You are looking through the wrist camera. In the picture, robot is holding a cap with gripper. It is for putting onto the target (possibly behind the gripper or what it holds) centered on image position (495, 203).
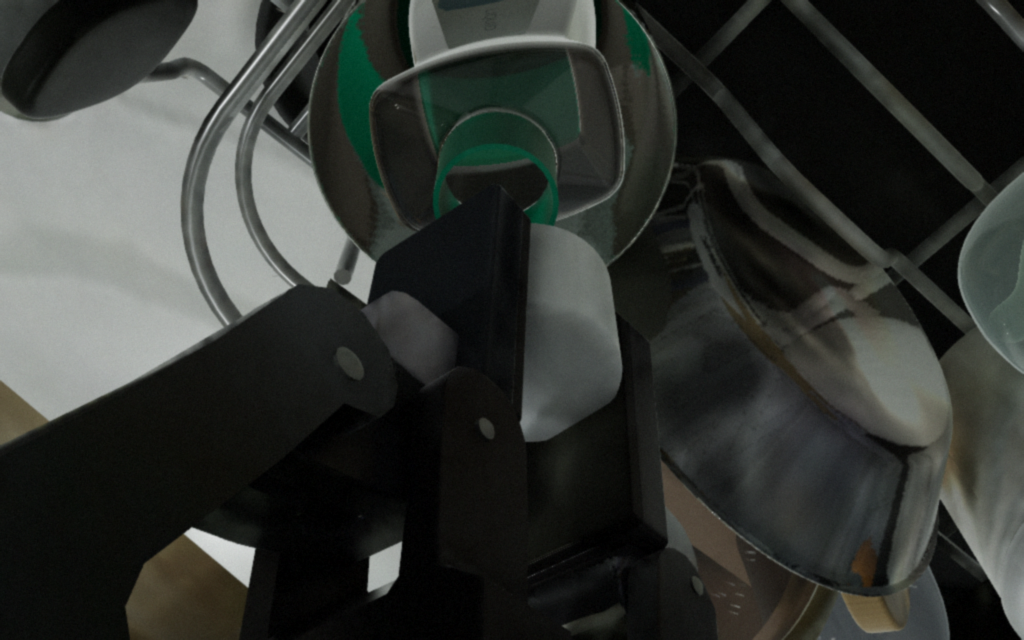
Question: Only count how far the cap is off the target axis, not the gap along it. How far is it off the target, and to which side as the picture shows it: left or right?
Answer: 4.6 mm to the right
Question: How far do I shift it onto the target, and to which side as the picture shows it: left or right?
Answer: 4.6 mm to the left
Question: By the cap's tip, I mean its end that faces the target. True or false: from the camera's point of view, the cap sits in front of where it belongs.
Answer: False
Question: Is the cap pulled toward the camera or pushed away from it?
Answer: pushed
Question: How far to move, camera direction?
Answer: 1.8 mm toward the camera.
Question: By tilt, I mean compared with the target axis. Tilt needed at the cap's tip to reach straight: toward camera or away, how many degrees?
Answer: Away, 8°
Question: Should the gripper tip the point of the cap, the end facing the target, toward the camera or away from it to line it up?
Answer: Away from it
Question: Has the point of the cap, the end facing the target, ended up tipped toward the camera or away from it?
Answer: Toward the camera
